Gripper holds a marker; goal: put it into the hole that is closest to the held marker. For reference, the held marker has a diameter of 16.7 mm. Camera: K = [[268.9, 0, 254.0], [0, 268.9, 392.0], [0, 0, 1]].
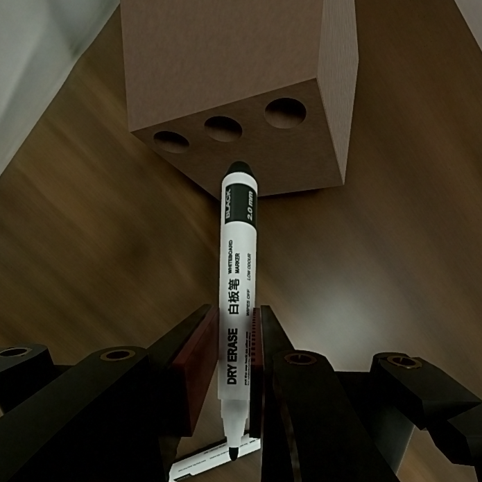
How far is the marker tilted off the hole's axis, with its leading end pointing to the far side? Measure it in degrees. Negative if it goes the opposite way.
16

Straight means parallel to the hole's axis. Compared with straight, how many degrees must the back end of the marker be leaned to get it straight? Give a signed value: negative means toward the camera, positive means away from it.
+16°

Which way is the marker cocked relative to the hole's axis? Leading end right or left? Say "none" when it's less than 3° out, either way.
none

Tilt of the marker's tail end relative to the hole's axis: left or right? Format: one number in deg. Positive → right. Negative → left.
0
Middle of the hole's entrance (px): (223, 129)
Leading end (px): (240, 169)
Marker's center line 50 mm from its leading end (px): (237, 275)
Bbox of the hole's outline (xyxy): [203, 116, 242, 141]
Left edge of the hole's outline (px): (203, 127)
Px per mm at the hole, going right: 2.2
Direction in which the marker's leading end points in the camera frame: [0.02, -1.00, 0.00]
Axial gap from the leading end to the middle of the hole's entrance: 14.8 mm
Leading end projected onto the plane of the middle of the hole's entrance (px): (241, 131)
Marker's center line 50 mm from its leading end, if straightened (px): (237, 283)
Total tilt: 16°
